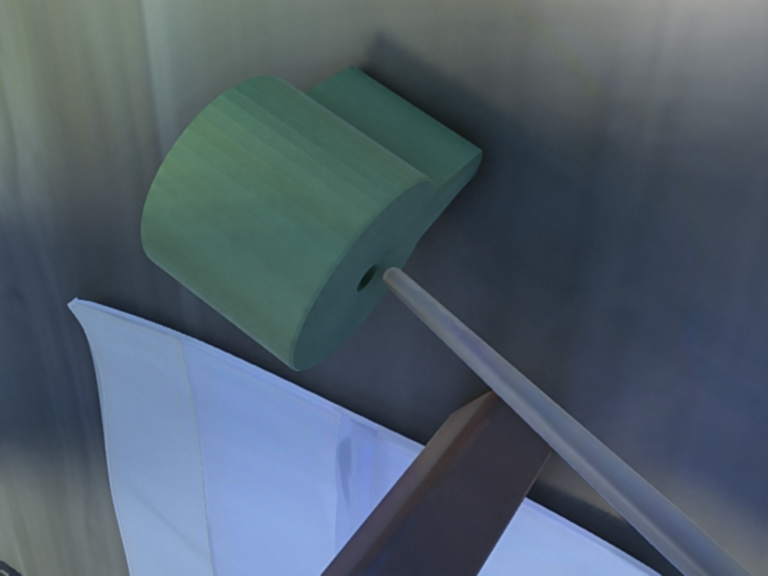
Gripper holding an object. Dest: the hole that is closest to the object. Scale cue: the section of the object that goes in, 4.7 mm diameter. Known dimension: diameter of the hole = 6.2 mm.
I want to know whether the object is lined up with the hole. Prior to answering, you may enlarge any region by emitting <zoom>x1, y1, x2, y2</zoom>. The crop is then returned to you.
<zoom>290, 170, 480, 360</zoom>
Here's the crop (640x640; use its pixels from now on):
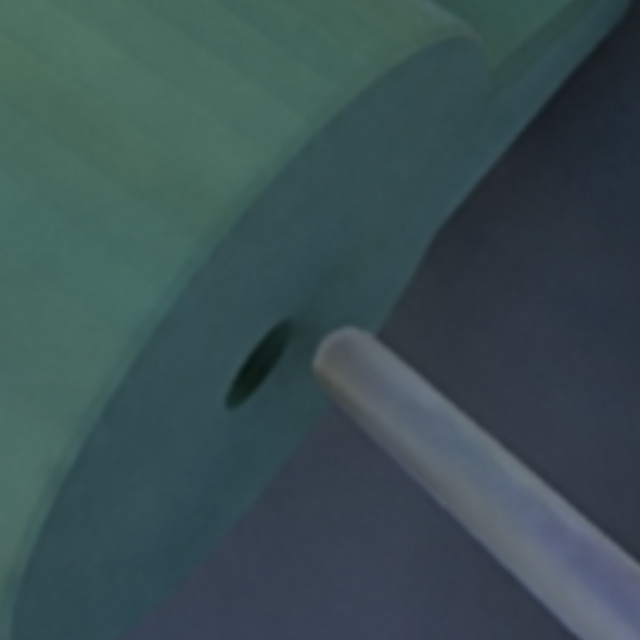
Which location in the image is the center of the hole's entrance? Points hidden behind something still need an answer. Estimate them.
(260, 363)
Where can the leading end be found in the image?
(326, 342)
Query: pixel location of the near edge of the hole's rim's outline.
(248, 356)
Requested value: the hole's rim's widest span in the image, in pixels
114 px
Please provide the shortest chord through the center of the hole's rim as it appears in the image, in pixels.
27 px
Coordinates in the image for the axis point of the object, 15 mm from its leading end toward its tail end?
(519, 519)
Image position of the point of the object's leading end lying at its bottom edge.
(302, 369)
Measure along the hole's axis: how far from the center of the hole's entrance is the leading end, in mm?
1.7 mm
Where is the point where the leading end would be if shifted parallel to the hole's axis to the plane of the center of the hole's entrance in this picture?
(301, 325)
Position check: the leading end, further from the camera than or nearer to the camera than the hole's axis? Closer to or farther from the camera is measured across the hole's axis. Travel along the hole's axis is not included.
Further
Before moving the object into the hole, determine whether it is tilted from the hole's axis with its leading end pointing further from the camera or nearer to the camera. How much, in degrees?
Further, 8 degrees
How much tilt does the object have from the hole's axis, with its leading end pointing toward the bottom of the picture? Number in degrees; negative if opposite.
-6
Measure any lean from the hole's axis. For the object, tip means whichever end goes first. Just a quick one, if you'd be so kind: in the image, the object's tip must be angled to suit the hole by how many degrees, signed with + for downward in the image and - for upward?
+6°
